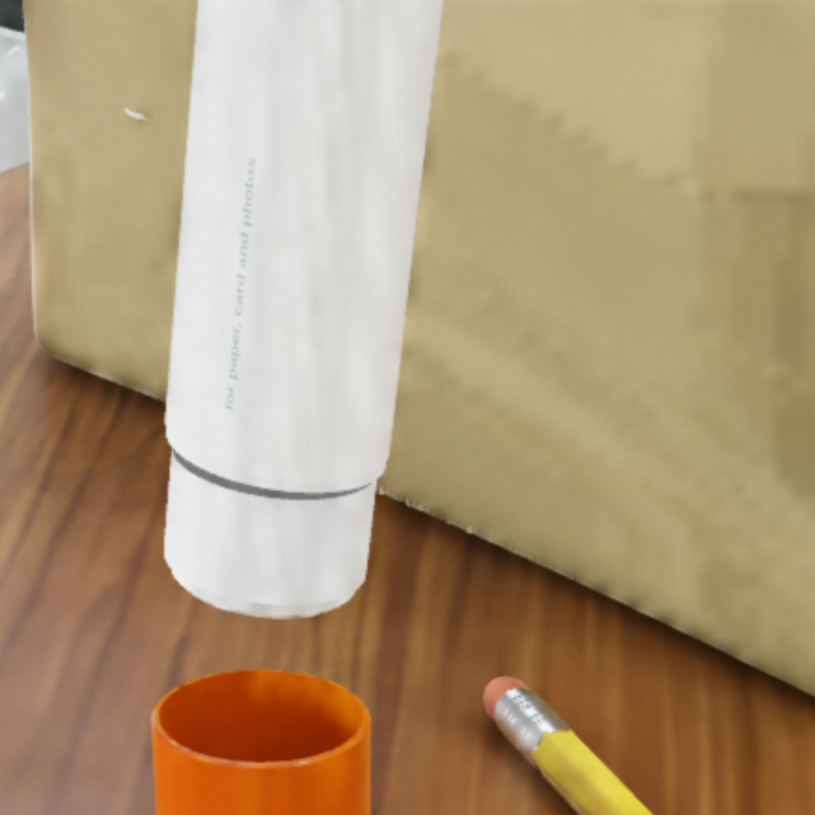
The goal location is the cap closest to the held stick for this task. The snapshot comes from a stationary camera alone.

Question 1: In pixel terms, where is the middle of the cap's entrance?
(260, 716)

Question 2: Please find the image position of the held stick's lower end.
(262, 583)

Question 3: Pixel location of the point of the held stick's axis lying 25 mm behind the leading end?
(284, 392)

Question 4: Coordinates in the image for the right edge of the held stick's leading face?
(355, 591)

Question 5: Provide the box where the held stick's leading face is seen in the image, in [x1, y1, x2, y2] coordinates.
[170, 544, 355, 623]

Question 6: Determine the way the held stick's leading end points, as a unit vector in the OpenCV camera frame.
[-0.14, 0.89, 0.44]

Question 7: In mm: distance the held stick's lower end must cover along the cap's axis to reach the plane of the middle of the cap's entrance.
19.6 mm

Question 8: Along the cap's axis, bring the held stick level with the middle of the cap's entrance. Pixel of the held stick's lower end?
(265, 724)

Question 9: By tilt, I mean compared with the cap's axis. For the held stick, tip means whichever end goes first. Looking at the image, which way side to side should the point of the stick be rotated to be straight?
Right

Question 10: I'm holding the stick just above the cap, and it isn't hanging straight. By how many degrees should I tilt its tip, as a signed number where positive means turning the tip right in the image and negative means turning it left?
7°

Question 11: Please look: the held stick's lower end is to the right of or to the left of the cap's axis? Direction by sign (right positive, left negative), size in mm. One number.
0.5

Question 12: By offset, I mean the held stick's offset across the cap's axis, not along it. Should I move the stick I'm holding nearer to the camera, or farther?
I should move it farther.
